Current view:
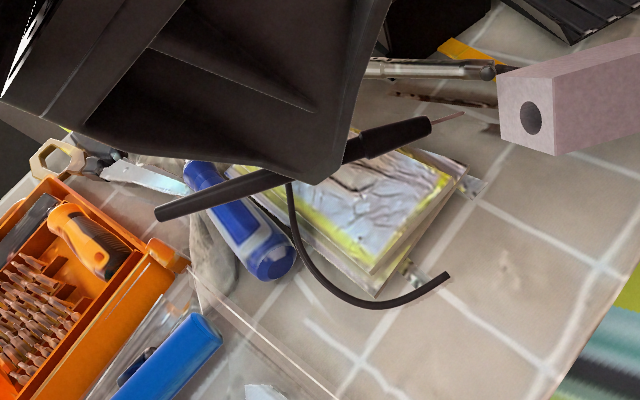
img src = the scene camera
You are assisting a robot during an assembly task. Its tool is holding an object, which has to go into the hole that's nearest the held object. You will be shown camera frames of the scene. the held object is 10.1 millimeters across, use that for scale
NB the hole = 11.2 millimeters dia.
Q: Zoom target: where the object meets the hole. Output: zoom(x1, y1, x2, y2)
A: zoom(360, 0, 610, 250)
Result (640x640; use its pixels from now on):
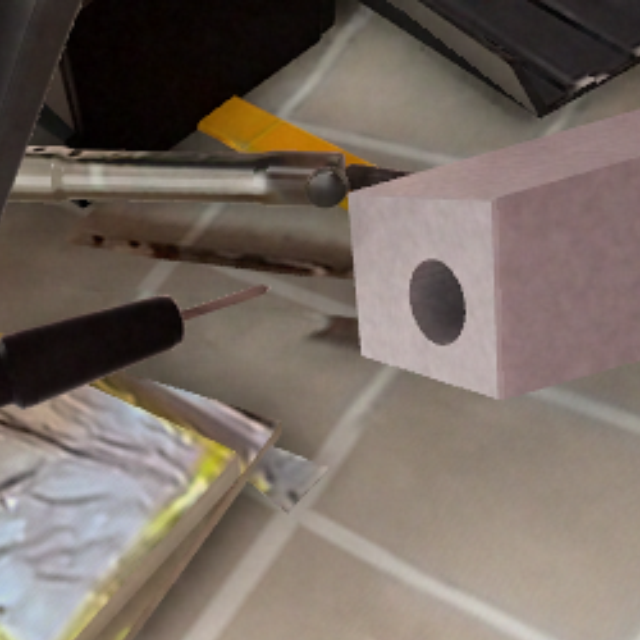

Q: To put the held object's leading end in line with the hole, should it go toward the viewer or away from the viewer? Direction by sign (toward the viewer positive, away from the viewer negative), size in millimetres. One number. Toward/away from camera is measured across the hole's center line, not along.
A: 4

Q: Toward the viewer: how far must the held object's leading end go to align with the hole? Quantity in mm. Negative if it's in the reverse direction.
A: 4

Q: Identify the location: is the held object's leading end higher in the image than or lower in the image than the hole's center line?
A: higher

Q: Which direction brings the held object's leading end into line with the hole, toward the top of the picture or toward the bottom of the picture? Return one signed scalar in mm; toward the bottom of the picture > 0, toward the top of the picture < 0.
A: 8

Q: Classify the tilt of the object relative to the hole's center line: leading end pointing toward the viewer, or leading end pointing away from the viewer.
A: toward

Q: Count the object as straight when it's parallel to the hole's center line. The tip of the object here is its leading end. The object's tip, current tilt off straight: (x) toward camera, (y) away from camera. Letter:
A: x
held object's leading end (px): [272, 286]
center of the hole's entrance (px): [436, 302]
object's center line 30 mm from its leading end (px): [54, 359]
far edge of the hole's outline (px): [410, 308]
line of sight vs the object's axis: 69°
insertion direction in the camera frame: [0.96, -0.28, 0.01]
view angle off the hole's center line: 58°
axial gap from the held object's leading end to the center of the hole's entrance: 18 mm
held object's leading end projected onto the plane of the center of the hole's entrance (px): [402, 248]
